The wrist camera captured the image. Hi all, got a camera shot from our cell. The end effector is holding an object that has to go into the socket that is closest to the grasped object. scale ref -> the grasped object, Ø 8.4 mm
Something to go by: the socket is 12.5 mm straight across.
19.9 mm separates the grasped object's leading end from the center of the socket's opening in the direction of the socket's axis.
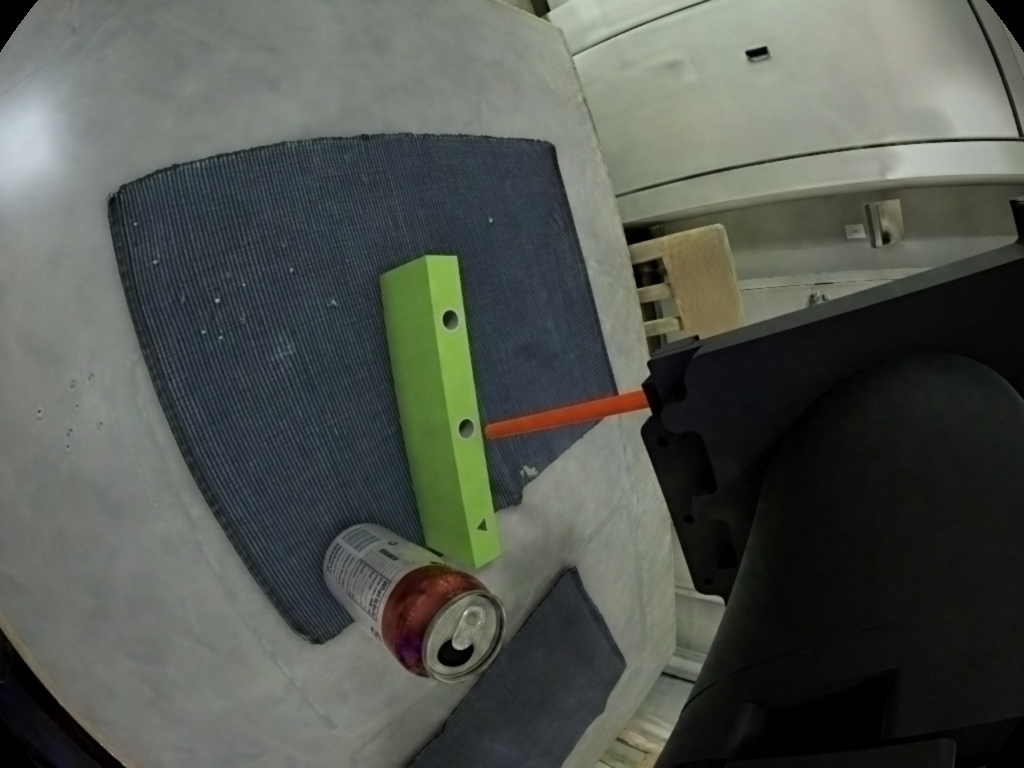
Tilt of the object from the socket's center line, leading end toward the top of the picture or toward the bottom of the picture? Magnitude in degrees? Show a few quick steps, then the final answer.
Leading end at (489, 431)
50 mm back along its center line: (551, 419)
If it were straight, that would be at (554, 438)
The difference has a component of 19.1 px toward the top of the picture
At about 1.91 px/mm, that's 19.1 / 1.91 = 10.0 mm
Its back end leans asin(10.0 / 50) = 12° that way, so its leading end points toward the bottom of the picture
Answer: down, 12°

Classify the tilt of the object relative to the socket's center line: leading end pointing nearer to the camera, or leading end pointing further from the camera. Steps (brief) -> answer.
Leading end at (489, 431)
50 mm back along its center line: (551, 419)
If it were straight, that would be at (554, 438)
The difference has a component of 4.1 px nearer to the camera
At about 1.19 px/mm, that's 4.1 / 1.19 = 3.4 mm
Its back end leans asin(3.4 / 50) = 4° that way, so its leading end points further from the camera
Answer: further

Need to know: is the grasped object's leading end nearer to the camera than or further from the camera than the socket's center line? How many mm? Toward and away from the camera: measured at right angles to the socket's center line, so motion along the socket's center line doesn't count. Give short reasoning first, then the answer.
Leading end at (489, 431), socket at (466, 428)
Gap along the axis ≈ 19.9 mm
Pushed straight in, it lands at (468, 429)
Its miss has a component of 2.2 px further from the camera
Scale that way ≈ 1.2 px/mm
Offset = 2.2 / 1.2 = 1.8 mm
Answer: further, 1.8 mm

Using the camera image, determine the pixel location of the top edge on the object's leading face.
(489, 424)

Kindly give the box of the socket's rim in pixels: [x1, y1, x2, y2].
[458, 419, 473, 438]

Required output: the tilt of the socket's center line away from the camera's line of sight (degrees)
40°

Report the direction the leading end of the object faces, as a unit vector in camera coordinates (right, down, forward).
[-0.68, 0.21, 0.71]
